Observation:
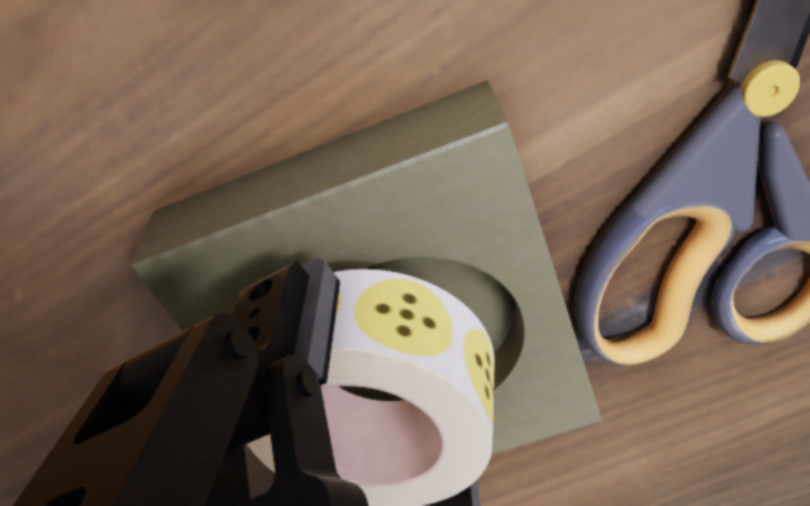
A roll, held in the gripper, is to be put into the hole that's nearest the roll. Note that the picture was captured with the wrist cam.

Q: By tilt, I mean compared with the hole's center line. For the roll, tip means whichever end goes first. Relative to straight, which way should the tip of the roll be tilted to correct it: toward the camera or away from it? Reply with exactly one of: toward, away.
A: away
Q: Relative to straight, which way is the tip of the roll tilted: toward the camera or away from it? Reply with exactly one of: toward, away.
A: toward
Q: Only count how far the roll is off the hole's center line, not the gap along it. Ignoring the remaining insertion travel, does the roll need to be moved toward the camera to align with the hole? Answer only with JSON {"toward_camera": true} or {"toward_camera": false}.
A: {"toward_camera": false}
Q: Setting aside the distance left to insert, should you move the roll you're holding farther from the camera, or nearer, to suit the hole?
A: Farther
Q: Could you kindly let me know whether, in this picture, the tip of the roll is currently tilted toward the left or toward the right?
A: The tip is tilted toward the right.
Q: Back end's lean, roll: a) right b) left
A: b
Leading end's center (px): (379, 355)
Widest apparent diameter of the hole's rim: 222 px
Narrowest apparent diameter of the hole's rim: 162 px
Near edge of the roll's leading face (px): (367, 268)
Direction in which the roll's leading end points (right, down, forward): [0.12, -0.62, 0.77]
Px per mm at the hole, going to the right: 3.3
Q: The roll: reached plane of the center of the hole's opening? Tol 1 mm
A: No
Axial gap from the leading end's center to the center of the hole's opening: 13.0 mm
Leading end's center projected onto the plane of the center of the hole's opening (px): (377, 324)
